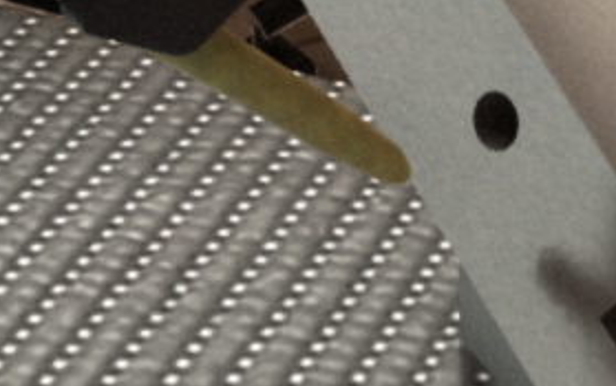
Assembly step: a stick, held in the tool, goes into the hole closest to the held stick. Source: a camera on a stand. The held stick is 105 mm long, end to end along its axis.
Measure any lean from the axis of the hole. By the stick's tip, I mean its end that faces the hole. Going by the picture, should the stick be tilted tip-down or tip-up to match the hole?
tip-up
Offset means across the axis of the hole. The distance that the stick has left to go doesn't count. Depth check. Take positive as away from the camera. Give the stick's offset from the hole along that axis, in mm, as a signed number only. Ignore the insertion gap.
-5.6
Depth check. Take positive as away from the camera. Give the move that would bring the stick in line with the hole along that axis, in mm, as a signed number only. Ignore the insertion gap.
+5.6
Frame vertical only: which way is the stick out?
Toward the bottom
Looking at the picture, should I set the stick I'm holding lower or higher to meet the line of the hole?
higher
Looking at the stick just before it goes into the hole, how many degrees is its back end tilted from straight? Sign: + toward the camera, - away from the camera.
+4°
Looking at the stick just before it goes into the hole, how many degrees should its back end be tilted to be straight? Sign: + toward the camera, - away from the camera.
-4°
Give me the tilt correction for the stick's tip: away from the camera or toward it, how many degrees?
Toward the camera, 4°
